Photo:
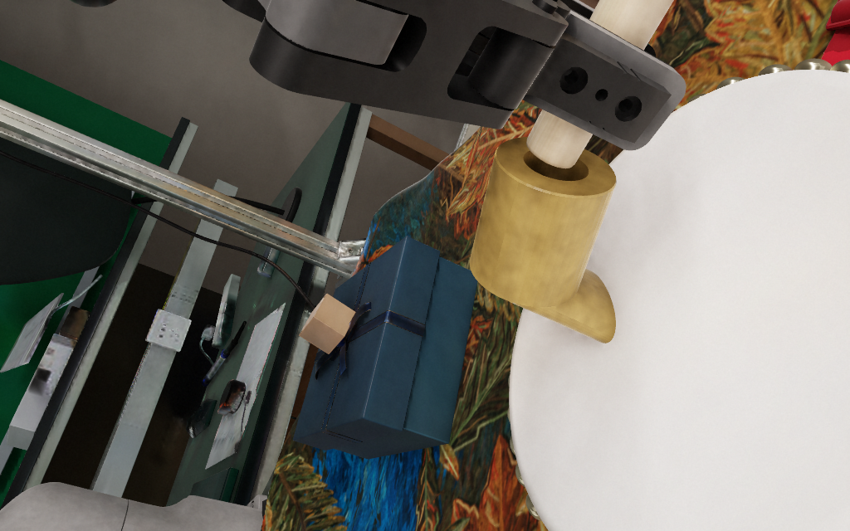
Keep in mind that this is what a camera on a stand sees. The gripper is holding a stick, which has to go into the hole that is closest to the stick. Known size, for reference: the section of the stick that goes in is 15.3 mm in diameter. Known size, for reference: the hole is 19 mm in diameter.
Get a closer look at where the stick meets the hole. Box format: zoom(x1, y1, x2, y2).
zoom(440, 0, 690, 250)
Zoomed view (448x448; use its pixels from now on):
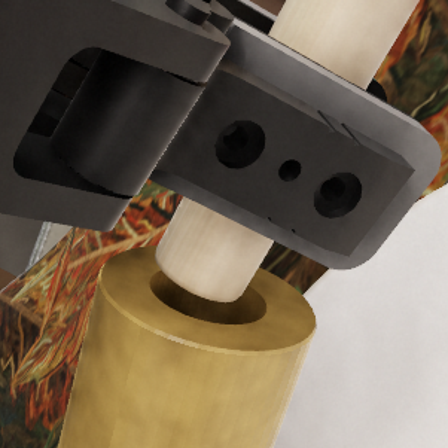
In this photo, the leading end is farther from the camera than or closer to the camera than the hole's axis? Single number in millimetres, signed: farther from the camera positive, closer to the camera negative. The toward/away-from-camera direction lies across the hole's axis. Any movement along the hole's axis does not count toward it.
-3.1
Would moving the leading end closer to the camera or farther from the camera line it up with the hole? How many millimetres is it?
Farther, 3.1 mm
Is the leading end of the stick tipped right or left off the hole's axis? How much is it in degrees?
Left, 13°
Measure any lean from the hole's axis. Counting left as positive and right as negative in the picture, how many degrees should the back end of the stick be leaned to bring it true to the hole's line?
13°
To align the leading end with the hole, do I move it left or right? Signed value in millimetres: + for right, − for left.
+2.7
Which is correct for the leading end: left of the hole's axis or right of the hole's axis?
Left
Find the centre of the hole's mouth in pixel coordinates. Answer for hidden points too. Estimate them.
(208, 294)
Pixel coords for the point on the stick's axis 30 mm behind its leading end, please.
(294, 101)
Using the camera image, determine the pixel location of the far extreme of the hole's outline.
(214, 271)
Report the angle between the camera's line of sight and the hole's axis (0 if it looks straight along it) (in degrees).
65°
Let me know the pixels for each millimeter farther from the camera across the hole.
2.7
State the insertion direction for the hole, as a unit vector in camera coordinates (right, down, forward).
[-0.15, 0.80, 0.58]
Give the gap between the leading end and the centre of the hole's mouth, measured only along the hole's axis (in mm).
3.5 mm
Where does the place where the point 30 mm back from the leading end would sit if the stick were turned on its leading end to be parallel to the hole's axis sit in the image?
(249, 88)
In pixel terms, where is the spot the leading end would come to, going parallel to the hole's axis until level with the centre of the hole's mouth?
(189, 298)
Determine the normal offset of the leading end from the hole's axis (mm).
4.1 mm
